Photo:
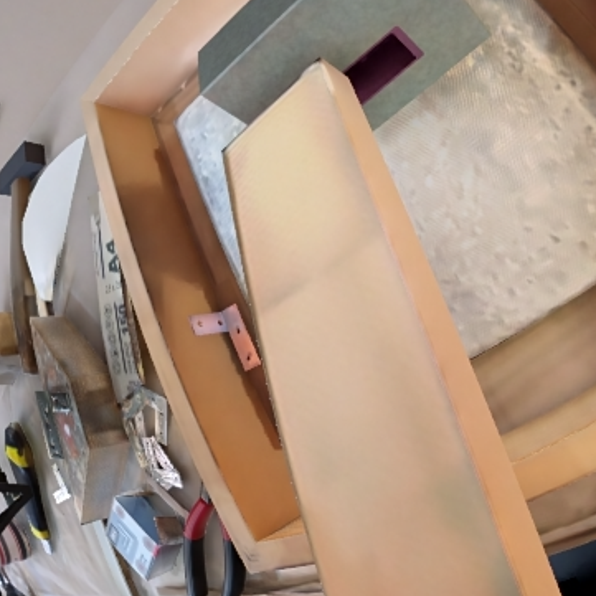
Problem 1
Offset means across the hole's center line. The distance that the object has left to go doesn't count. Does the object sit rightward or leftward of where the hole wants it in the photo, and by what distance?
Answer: Leftward, 25.3 mm

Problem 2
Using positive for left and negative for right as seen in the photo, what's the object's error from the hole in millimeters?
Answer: +25.3 mm

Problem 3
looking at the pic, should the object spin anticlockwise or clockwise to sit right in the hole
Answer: clockwise

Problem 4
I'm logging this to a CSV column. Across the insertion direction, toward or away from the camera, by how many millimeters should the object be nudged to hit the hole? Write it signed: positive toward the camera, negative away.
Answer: -8.4

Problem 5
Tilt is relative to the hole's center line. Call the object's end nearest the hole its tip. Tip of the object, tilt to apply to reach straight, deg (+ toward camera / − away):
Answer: -3°
